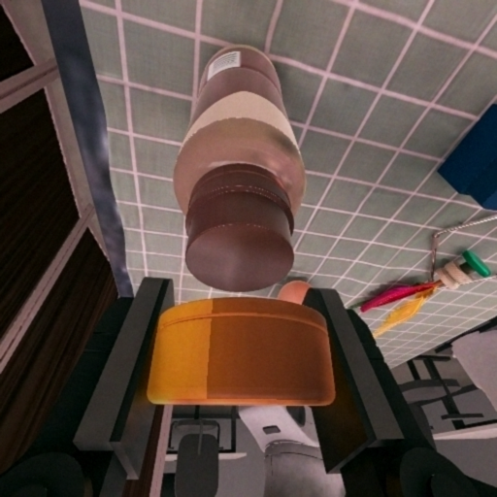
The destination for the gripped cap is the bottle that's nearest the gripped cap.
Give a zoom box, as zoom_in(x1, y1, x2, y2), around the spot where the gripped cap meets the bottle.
zoom_in(40, 140, 340, 440)
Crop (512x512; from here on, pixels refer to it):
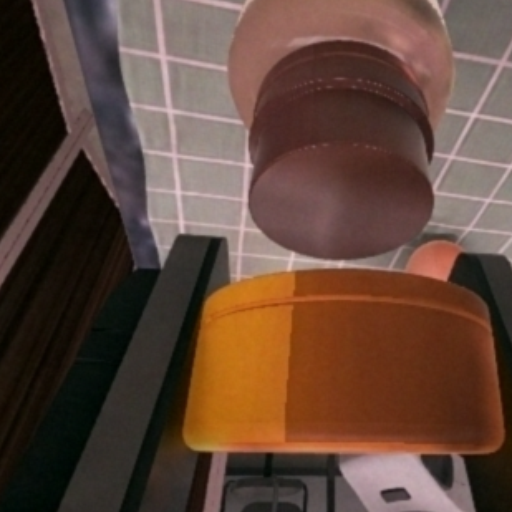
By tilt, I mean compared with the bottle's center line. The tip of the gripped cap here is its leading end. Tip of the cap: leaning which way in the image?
Right
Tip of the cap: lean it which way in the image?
Left
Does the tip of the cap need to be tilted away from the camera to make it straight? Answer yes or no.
yes
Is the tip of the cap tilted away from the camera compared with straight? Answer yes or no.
no
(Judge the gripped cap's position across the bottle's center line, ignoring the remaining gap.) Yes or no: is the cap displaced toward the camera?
Yes
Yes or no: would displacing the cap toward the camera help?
No
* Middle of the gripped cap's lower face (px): (346, 317)
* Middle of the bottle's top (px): (341, 212)
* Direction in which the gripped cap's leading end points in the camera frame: [0.01, -0.85, 0.53]
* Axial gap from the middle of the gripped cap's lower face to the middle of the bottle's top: 22.5 mm
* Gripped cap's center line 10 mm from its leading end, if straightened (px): (348, 391)
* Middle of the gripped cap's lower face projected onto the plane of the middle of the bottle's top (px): (344, 199)
